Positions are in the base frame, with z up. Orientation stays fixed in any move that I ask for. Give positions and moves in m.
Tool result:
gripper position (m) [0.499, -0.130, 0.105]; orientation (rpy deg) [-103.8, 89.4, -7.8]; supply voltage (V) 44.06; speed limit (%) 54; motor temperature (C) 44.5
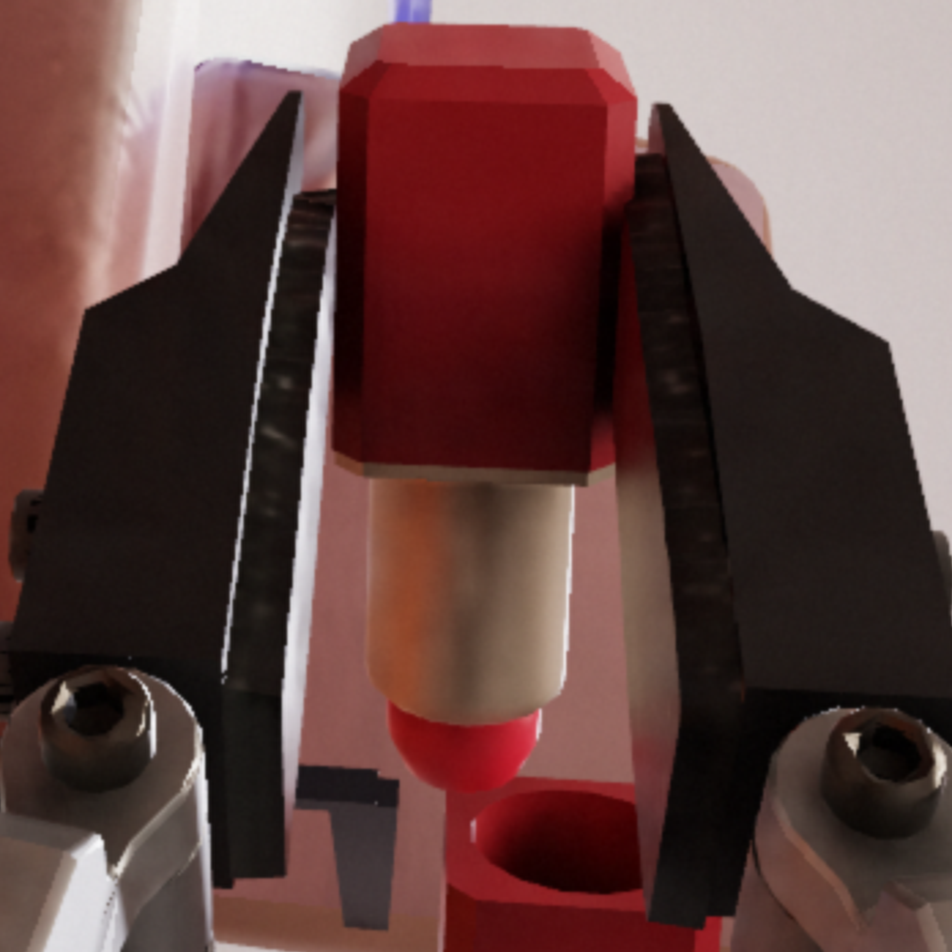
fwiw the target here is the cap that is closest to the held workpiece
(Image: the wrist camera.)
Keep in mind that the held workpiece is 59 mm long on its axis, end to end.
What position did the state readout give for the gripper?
[0.499, -0.130, 0.105]
